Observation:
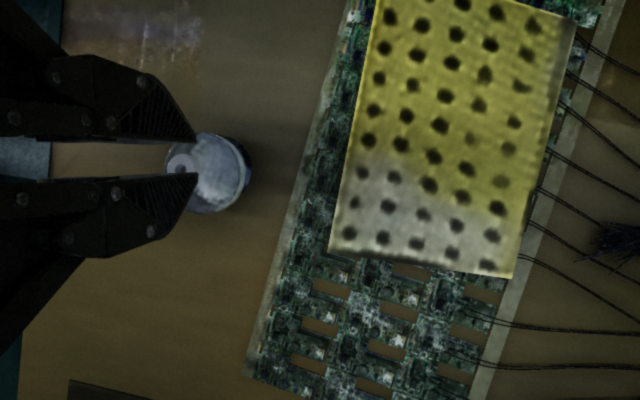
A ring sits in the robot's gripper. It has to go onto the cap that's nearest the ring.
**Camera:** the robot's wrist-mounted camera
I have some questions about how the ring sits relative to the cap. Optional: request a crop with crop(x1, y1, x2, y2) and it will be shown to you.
crop(120, 60, 310, 250)
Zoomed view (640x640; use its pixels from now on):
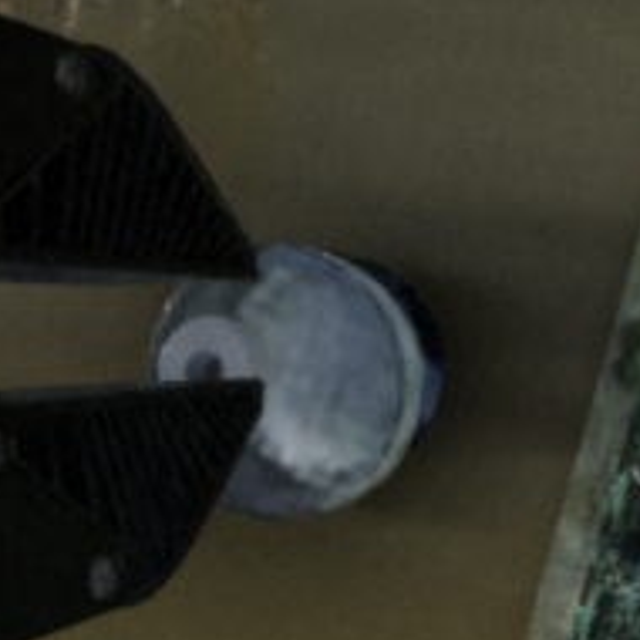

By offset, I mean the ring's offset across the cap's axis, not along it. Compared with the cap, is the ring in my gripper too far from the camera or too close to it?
It's too close to the camera.

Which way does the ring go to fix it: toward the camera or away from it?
Away from the camera, 7.5 mm.

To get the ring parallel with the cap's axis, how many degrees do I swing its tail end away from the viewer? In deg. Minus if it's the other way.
-2.6

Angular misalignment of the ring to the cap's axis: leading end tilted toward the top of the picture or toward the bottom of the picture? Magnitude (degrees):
Down, 4.8°
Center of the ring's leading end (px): (223, 374)
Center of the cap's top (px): (271, 382)
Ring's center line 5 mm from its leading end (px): (204, 371)
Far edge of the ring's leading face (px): (172, 374)
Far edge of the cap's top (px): (142, 380)
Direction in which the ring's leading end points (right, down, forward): [0.20, 0.03, 0.98]
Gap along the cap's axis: 31.5 mm
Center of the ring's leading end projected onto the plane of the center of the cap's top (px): (314, 376)
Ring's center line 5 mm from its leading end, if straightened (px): (205, 374)
